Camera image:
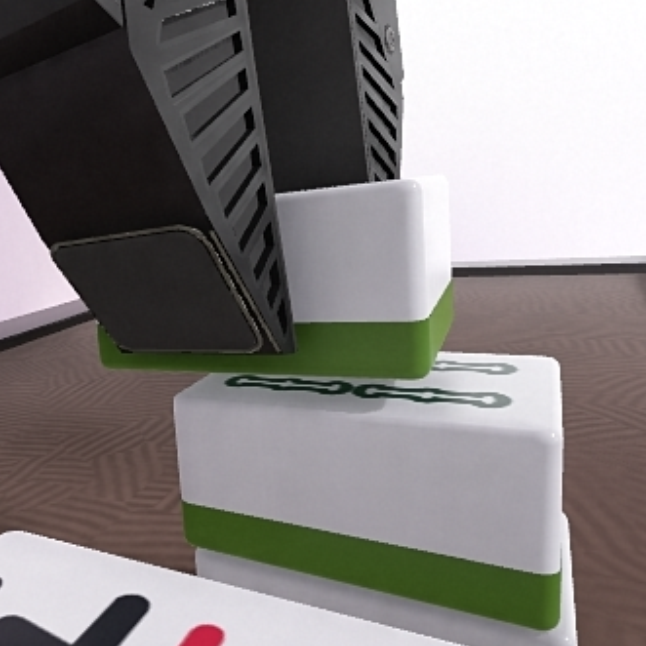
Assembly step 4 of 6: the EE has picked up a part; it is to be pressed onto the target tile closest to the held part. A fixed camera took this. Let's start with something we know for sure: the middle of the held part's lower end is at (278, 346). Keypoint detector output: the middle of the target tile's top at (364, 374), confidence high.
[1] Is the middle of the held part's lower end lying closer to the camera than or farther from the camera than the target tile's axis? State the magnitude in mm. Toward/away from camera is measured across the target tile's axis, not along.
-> farther, 6 mm

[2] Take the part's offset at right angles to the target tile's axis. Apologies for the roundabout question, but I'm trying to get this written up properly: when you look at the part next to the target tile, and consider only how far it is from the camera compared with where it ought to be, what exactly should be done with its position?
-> Move it closer to the camera

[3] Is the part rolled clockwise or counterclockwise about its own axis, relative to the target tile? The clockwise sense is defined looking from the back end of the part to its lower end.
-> counterclockwise

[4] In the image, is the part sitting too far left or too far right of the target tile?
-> Left

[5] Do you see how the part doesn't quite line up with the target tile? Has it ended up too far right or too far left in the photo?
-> It's ended up too far left.

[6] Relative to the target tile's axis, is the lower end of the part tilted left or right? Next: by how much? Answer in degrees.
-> right, 1 degree

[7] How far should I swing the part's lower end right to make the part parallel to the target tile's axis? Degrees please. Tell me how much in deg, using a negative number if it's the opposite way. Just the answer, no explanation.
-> -1

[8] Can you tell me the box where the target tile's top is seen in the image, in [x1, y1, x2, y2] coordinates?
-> [166, 342, 564, 434]

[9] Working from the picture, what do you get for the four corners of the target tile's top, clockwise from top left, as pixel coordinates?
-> (166, 395), (255, 342), (560, 354), (564, 434)

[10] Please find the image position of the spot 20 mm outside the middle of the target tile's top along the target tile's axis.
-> (360, 244)

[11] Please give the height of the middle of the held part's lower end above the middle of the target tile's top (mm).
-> 3 mm
